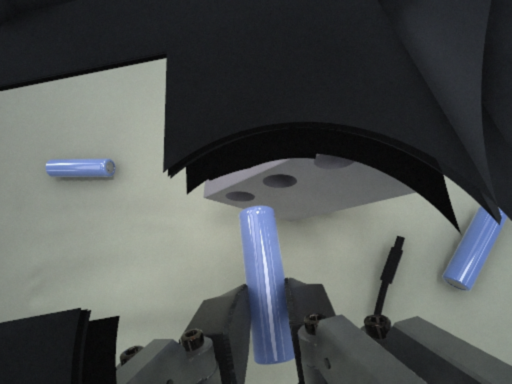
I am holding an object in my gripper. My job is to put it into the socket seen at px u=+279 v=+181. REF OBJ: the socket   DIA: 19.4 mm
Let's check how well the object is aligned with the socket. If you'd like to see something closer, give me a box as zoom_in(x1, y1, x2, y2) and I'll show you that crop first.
zoom_in(110, 144, 350, 384)
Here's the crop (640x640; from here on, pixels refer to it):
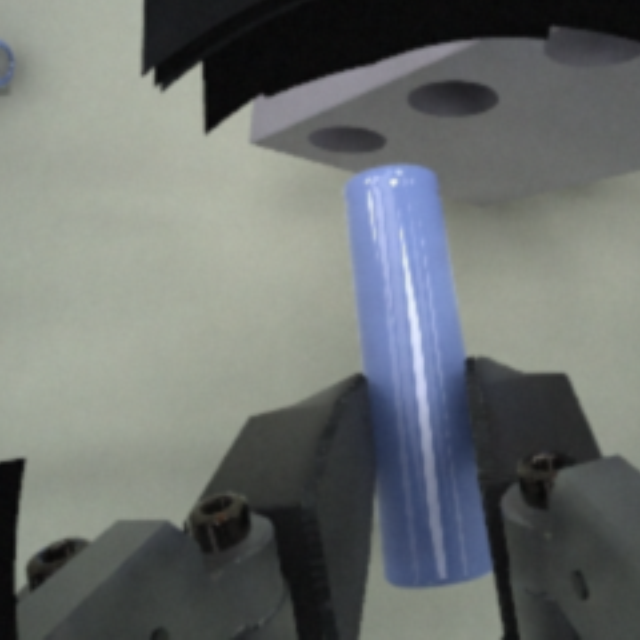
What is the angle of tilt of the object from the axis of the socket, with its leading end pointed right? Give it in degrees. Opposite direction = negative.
-9
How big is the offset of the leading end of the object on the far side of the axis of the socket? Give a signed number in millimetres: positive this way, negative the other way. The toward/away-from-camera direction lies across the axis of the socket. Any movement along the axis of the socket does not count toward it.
-11.1
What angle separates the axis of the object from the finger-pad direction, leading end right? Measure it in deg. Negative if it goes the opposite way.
0
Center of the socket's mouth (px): [452, 100]
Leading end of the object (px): [389, 179]
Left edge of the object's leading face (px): [342, 185]
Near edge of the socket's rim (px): [454, 80]
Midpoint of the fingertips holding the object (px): [419, 380]
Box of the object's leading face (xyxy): [342, 162, 436, 195]
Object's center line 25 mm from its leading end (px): [407, 313]
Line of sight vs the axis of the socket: 67 degrees
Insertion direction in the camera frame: [0.03, -0.93, 0.36]
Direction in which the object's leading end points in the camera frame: [-0.13, -0.91, 0.39]
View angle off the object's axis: 71 degrees
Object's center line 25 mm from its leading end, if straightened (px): [385, 315]
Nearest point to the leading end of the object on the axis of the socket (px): [453, 196]
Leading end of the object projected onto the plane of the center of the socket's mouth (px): [392, 77]
